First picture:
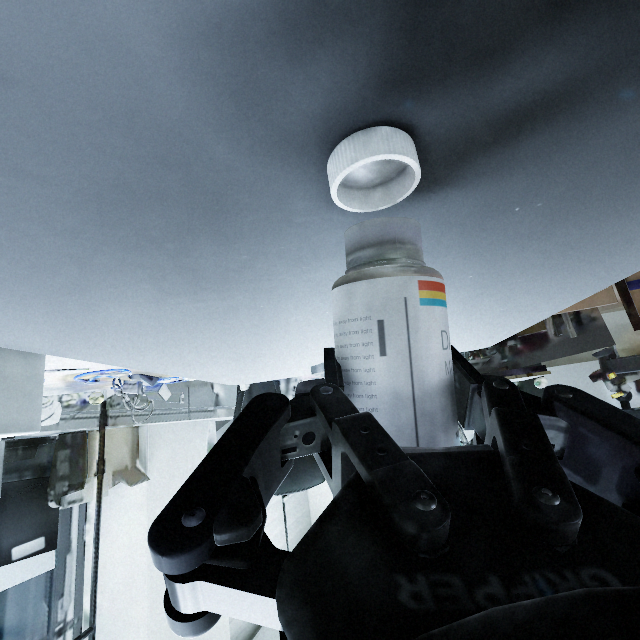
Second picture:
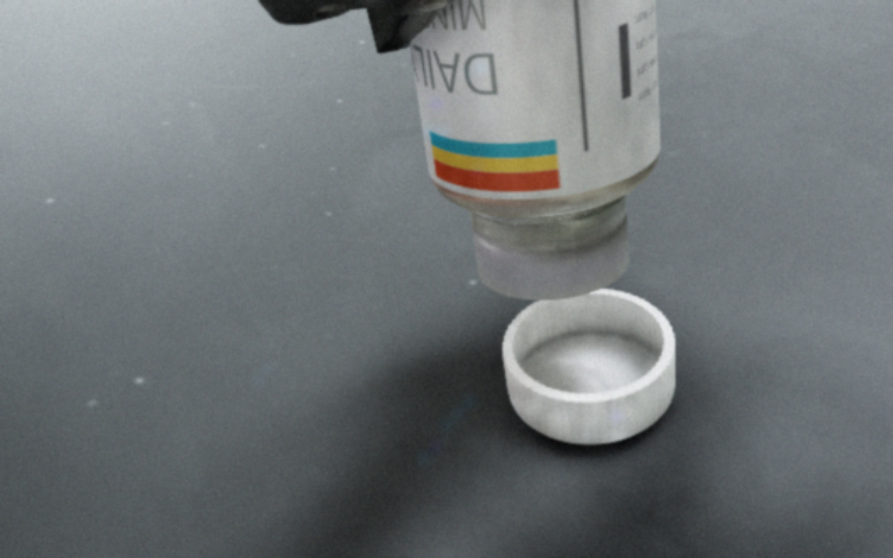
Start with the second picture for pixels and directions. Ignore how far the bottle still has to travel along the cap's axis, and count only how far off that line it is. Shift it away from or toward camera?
Toward
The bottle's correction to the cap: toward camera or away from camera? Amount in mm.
Toward camera, 10 mm.
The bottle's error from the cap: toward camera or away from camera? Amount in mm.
Away from camera, 10 mm.
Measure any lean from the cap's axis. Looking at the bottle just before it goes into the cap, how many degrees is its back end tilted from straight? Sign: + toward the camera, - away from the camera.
-10°
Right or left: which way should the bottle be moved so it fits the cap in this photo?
right
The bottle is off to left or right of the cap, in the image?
Left
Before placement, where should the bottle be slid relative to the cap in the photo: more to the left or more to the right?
It should be slid more to the right.
